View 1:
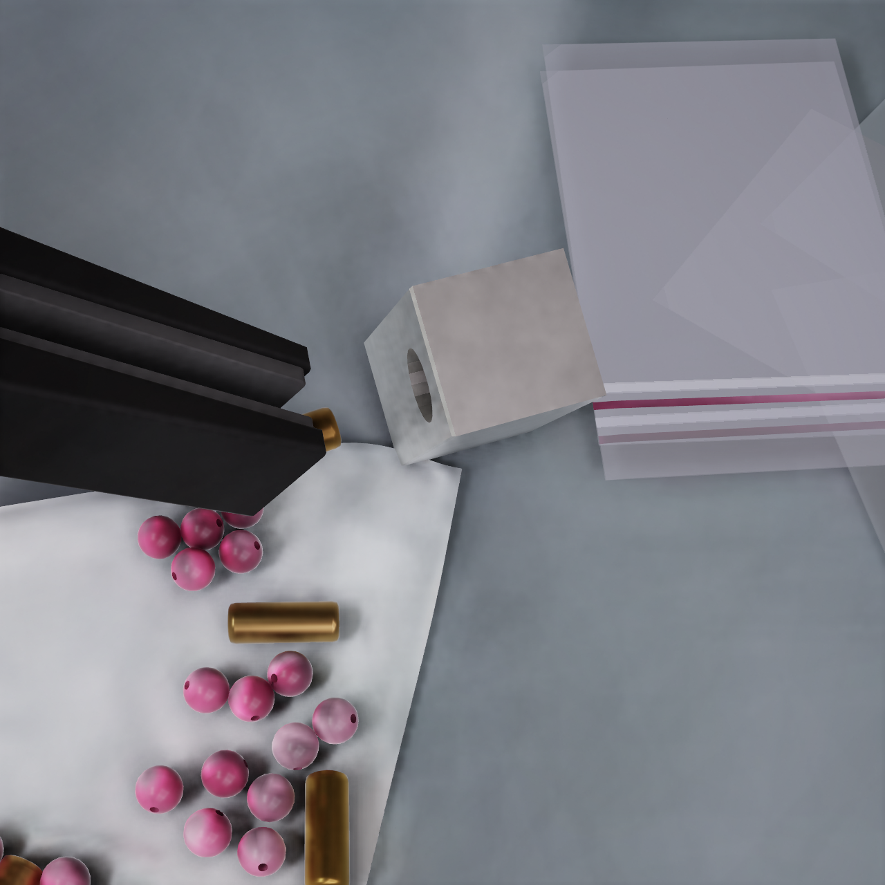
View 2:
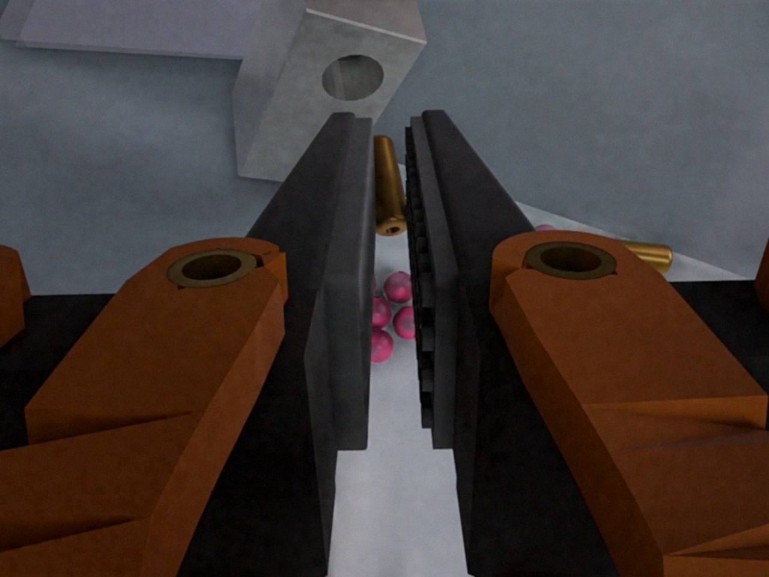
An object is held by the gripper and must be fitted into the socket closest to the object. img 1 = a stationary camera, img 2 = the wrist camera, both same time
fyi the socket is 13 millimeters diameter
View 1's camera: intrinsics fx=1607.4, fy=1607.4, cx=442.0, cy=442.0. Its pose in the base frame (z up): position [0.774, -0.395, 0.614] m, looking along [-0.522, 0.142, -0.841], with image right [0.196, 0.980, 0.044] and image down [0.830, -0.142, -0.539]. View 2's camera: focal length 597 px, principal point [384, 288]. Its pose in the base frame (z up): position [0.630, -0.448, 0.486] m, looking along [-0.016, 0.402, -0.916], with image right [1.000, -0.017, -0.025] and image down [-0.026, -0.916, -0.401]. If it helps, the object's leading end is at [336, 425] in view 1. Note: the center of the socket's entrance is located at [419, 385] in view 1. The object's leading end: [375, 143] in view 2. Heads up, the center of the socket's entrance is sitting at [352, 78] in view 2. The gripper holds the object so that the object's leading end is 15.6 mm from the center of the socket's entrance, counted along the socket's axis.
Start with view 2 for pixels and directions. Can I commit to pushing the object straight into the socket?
Not yet. Swing the object's rear end 4° toward the viewer, pivoting on its leading end. Move the object 2.1 mm to the left and 2.1 mm toward the viewer. Then slide it straight in.
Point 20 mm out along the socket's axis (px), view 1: [306, 415]
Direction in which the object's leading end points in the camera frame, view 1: [0.94, -0.31, 0.16]
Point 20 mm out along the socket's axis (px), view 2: [367, 157]
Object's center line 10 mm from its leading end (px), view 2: [384, 186]
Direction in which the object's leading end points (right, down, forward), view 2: [-0.18, -0.93, 0.33]
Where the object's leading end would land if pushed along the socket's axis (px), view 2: [364, 83]
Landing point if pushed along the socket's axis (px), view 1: [423, 402]
